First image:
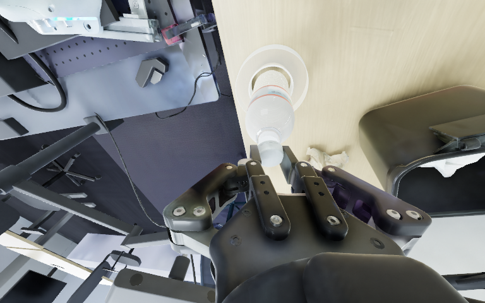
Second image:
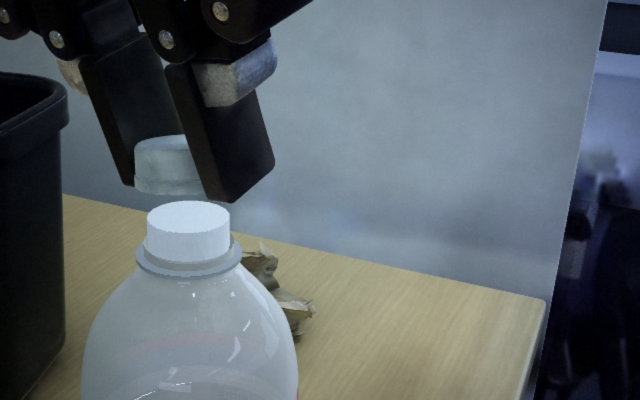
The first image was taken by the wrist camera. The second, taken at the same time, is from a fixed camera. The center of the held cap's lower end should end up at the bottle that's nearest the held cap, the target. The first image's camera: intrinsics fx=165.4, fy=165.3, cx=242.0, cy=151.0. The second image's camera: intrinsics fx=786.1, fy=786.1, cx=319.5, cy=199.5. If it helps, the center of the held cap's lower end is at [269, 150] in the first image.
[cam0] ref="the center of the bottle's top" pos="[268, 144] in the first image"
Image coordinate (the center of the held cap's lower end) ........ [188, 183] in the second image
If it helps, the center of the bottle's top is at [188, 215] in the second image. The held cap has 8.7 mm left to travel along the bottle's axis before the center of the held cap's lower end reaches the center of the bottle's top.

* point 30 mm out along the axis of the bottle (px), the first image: [267, 163]
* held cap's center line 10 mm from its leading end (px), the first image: [270, 157]
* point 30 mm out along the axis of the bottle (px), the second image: [186, 108]
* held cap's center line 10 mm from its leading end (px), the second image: [186, 146]
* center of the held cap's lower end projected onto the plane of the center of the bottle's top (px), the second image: [189, 213]
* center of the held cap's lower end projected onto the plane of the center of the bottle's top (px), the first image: [269, 145]

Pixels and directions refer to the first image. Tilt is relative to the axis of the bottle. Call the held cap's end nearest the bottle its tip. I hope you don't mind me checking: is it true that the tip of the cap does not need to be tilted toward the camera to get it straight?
Yes

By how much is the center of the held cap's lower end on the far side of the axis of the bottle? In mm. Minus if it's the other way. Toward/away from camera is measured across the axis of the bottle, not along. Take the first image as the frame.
1.4

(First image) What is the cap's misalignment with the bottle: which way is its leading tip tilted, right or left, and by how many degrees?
Left, 8 degrees

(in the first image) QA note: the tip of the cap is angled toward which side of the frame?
Left

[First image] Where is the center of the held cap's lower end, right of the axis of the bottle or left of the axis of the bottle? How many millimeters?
right, 1.0 mm

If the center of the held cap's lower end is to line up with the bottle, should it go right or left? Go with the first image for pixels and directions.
left

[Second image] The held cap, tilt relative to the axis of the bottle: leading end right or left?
right

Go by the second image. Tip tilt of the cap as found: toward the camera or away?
As found, the tip is tilted 9° toward the camera.
